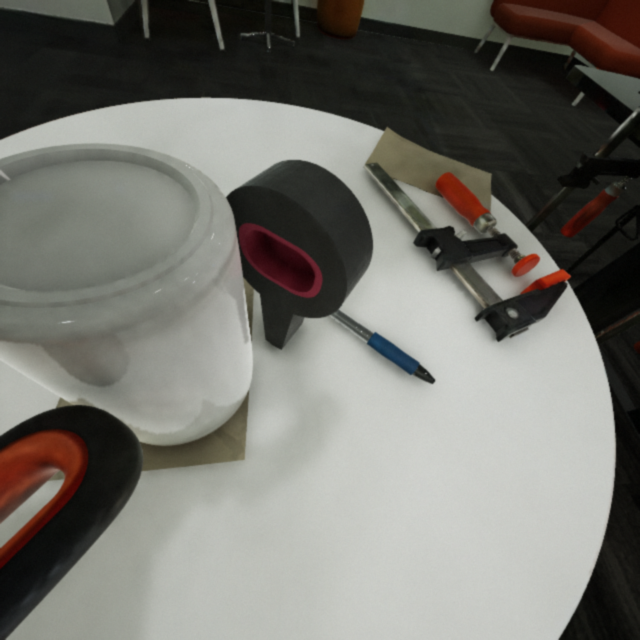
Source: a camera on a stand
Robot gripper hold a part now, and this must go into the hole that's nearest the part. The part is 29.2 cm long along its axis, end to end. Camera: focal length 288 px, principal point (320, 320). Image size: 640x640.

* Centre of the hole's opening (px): (278, 263)
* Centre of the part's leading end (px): (119, 419)
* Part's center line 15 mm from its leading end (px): (73, 465)
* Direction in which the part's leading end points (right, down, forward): [0.48, -0.69, 0.54]
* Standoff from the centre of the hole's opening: 87.2 mm
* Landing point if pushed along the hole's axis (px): (281, 262)
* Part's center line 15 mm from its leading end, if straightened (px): (72, 464)
